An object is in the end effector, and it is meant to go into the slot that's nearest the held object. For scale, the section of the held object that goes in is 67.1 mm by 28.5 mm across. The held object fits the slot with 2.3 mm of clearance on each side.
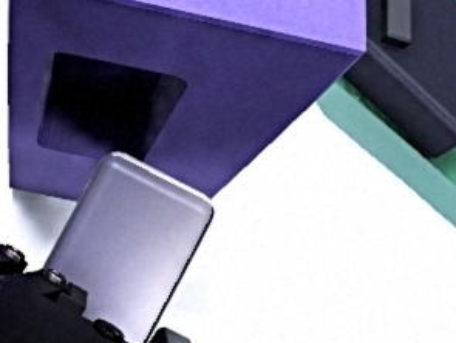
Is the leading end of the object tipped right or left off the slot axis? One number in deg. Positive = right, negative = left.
18

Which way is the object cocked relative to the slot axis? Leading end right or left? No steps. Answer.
right

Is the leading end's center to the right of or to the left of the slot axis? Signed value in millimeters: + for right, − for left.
16

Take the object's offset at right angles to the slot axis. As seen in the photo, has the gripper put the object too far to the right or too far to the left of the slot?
It has put it too far to the right.

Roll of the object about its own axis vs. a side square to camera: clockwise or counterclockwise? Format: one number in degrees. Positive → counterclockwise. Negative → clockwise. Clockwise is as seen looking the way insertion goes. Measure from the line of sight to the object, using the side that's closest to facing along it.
-4

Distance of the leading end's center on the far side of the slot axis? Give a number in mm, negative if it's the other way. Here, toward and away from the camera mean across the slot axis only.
1

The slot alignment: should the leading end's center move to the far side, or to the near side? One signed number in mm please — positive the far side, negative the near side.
-1

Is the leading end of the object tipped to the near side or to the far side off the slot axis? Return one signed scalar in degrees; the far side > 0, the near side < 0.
-14

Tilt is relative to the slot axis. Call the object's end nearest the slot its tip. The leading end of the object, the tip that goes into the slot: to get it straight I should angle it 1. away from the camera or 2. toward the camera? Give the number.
1

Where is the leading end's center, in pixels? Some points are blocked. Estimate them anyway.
(154, 177)

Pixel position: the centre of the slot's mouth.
(101, 118)

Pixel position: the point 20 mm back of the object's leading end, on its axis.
(118, 244)

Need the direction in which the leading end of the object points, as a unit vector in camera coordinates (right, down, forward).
[0.46, -0.86, 0.22]

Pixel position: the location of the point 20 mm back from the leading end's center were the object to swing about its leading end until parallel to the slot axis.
(142, 250)

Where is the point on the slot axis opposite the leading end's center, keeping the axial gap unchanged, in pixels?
(92, 165)

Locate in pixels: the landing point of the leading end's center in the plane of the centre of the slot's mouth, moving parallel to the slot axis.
(161, 129)
